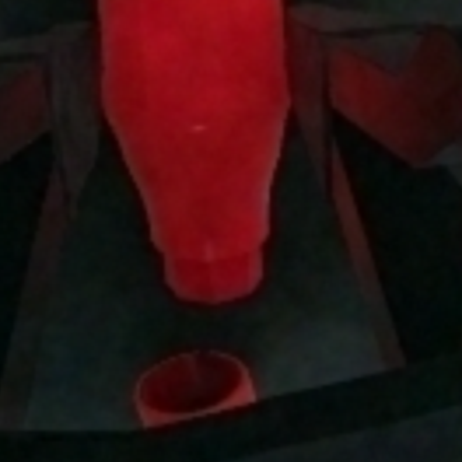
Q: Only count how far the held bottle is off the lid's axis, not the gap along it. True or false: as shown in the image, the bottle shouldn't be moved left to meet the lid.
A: False
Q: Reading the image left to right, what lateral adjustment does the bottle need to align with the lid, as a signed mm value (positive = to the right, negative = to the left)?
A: -8.9 mm
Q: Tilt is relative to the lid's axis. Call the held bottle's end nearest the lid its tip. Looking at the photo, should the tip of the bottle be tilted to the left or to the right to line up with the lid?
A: To the right.
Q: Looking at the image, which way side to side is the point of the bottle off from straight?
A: Left
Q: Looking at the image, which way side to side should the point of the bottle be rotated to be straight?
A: Right
